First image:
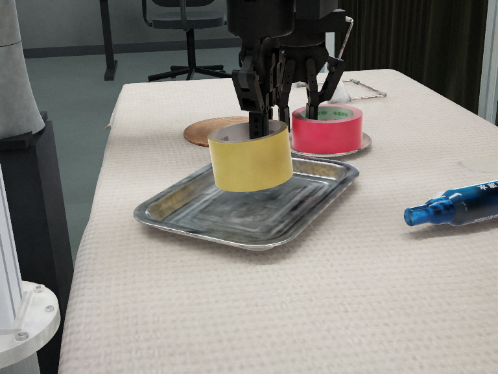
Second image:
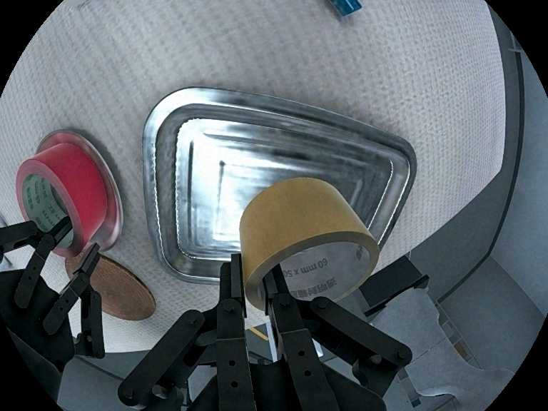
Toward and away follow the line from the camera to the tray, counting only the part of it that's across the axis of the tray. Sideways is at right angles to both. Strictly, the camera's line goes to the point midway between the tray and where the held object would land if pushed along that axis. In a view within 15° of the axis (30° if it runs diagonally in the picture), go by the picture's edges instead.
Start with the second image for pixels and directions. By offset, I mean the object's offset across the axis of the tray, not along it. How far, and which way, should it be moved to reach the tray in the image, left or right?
2.8 mm right

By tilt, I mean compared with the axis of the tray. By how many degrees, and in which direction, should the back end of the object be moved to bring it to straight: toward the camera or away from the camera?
6°, toward the camera

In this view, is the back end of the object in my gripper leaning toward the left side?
Yes

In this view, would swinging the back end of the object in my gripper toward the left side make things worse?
Yes

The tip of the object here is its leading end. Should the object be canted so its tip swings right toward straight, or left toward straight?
Left
